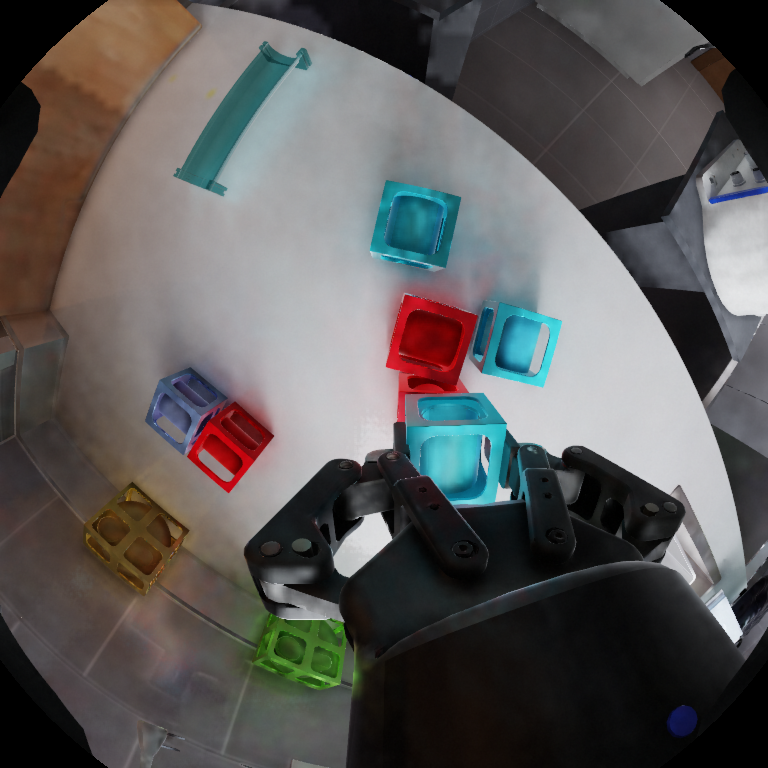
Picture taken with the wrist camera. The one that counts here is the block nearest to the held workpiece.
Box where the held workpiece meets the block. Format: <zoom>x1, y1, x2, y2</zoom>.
<zoom>350, 330, 510, 490</zoom>
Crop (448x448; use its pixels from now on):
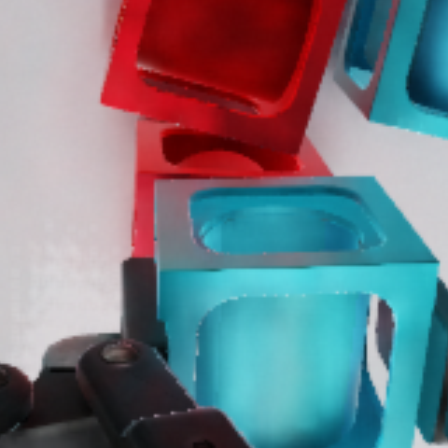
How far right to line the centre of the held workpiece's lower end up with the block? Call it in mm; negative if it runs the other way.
-5.6
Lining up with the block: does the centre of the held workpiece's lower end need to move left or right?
left
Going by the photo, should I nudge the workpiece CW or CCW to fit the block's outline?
Nudge it 2° CW.
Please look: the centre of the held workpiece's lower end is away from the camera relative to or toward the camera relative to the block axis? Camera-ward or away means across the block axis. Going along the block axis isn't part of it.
toward
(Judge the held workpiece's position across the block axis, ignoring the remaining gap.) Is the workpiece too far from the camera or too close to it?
Too close to the camera, by 3.9 mm.
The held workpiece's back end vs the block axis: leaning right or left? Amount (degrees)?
1 deg right
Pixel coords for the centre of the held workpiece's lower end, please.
(261,279)
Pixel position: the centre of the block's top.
(232,270)
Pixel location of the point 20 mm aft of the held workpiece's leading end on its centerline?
(278,323)
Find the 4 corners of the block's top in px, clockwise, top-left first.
(135,172), (340,177), (318,359), (129,356)
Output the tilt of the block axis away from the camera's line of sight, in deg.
25
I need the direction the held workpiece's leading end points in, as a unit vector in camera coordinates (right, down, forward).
[0.01, -0.28, 0.96]
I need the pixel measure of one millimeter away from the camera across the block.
4.0
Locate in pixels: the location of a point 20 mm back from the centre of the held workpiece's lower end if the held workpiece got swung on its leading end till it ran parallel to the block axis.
(275,323)
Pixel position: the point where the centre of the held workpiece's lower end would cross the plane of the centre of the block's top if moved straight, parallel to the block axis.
(252,248)
